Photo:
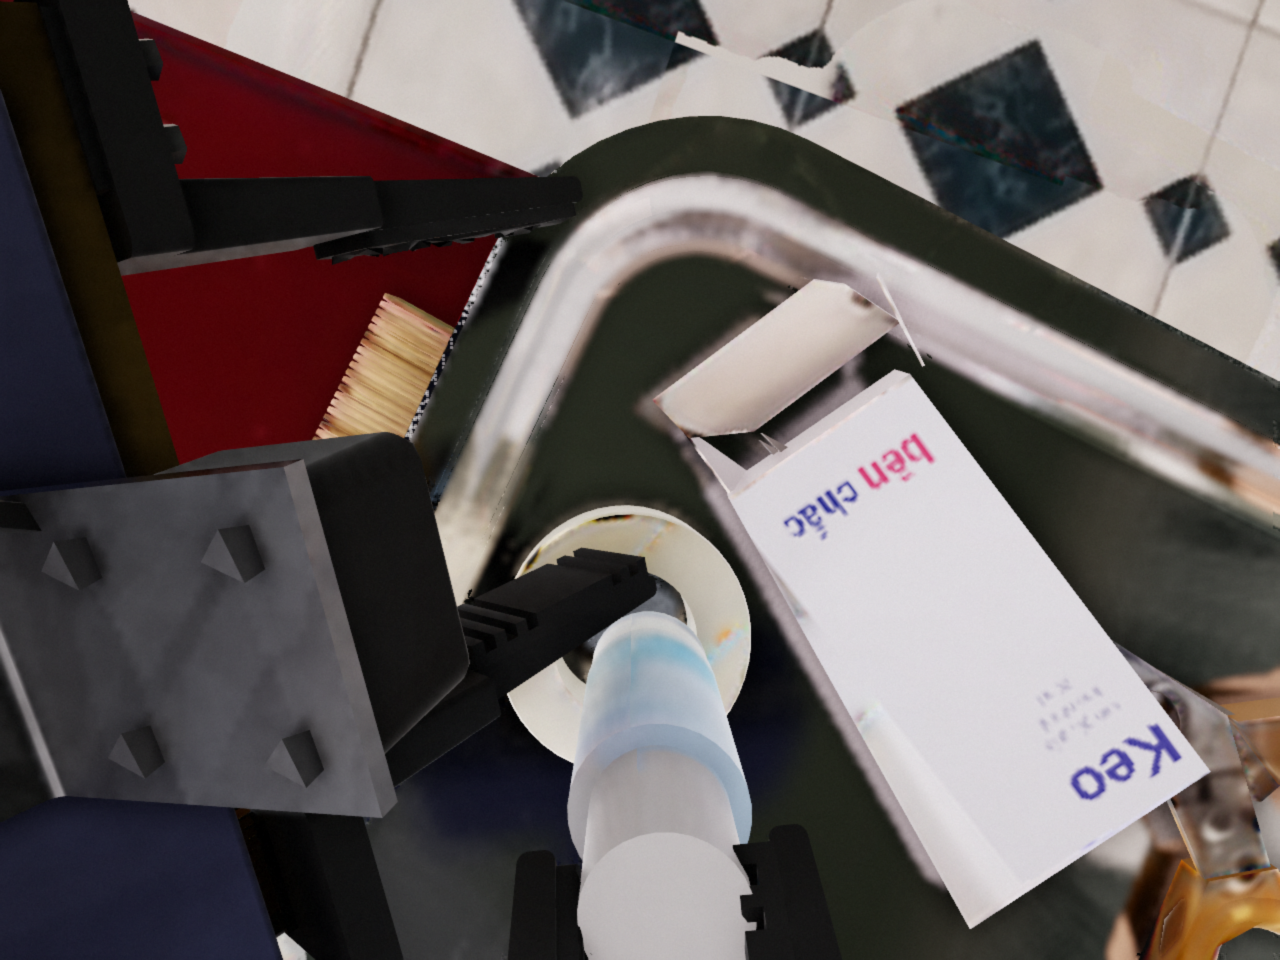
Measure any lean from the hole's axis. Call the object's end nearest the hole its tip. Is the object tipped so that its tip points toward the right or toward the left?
Its tip points toward the right.
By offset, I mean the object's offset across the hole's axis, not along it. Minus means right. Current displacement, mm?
-4.3 mm
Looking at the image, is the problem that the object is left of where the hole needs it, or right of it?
It's right of it.
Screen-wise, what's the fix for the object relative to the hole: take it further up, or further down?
Take it further up on the screen.
